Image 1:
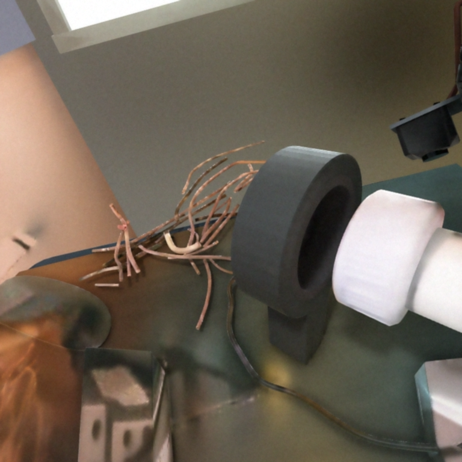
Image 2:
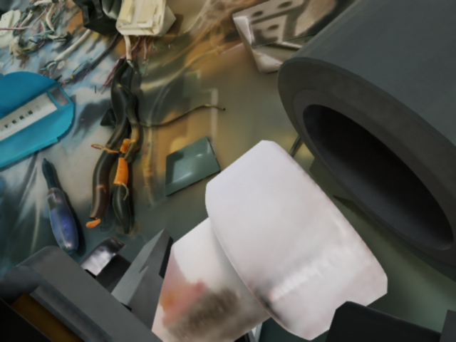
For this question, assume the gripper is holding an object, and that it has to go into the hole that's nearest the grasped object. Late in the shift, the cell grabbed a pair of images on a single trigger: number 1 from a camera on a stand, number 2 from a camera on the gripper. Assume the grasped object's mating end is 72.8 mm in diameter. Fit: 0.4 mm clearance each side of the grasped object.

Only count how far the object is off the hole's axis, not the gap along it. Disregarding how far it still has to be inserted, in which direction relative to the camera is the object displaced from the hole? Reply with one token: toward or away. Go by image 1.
toward
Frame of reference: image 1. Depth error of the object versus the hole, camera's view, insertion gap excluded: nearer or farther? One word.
nearer
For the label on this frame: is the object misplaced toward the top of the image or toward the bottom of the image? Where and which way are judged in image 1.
Top
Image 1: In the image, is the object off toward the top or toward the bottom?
Top
